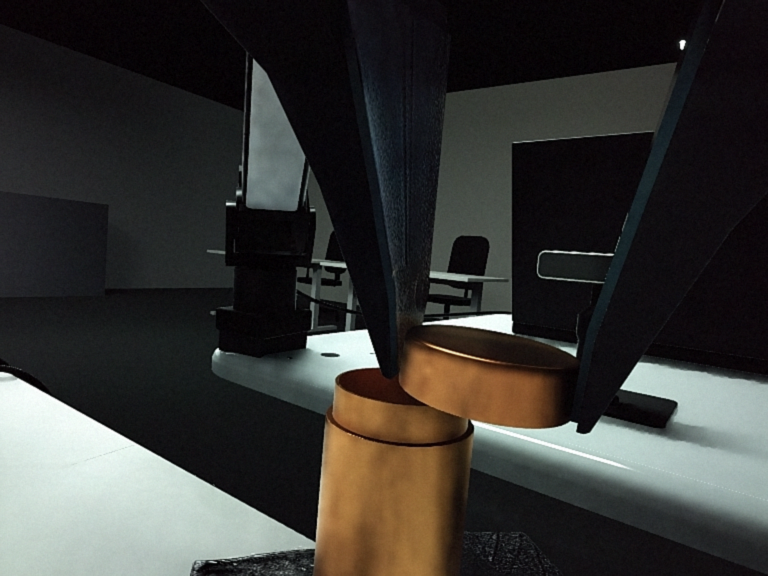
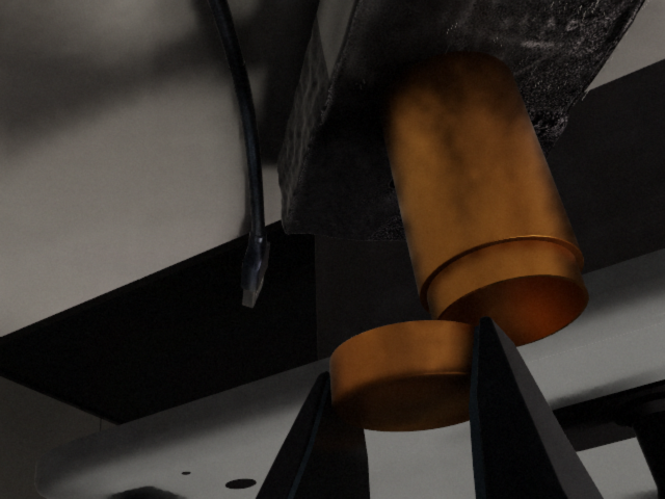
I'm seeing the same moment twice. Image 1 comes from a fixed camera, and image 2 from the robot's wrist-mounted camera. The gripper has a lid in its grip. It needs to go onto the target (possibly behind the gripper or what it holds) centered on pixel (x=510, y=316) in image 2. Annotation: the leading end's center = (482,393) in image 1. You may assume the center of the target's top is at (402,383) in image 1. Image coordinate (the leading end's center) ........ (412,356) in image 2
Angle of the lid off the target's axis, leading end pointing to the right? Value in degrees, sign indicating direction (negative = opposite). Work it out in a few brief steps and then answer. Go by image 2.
Leading end at (412,356)
10 mm back along its center line: (418,404)
If it were straight, that would be at (422,403)
The difference has a component of 3.5 px to the left
At about 5.2 px/mm, that's 3.5 / 5.2 = 0.7 mm
Its tail end leans asin(0.7 / 10) = 4° that way, so its leading end points to the right
Answer: 4

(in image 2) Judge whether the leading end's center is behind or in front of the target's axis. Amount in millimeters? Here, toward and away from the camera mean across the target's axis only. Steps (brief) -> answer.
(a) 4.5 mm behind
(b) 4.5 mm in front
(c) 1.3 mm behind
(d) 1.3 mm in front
Image 2: leading end at (412,356), target at (510,316)
Image 1: leading end at (482,393), target at (402,383)
Let g be the gap along the axis, d the offset away from image 2's camera, and s the offset to the right in image 2
s ≈ -20.6 mm
In image 2 it looks 2.7 mm out along the axis: 0.9 g + 0.43 d + 0.03 s = 2.7
In image 1 it looks 15.7 mm across the axis (right is positive): 0.69 d - 0.72 s = 15.7
Solving: g = 3.1 mm, d = 1.3 mm
Answer: c

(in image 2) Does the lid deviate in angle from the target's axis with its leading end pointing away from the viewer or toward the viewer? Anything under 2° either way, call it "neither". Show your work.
If it were straight, the lid would be seen about 66° from end-on
It's seen about 67° from end-on
Its tail end leans 67 - 66 = 1° away from the viewer, so its leading end points toward the viewer
Answer: neither

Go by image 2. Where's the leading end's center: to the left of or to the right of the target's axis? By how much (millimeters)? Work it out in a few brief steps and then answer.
Leading end at (412,356), target at (510,316)
Gap along the axis ≈ 3.2 mm
Pushed straight on, it lands at (409,342)
Its miss has a component of 104.5 px to the left
Scale that way ≈ 5.06 px/mm
Offset = 104.5 / 5.06 = 20.7 mm
Answer: 20.7 mm left
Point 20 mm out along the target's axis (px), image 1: (410,295)
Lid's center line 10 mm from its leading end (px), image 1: (491,344)
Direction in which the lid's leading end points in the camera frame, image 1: [-0.15, 0.98, 0.10]
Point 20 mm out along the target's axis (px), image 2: (539,413)
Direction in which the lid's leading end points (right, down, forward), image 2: [-0.06, -0.85, 0.53]
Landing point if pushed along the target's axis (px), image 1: (481,409)

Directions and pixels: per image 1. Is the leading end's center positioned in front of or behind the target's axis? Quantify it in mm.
12.1 mm in front

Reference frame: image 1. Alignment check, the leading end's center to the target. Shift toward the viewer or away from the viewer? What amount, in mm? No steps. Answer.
12.1 mm away
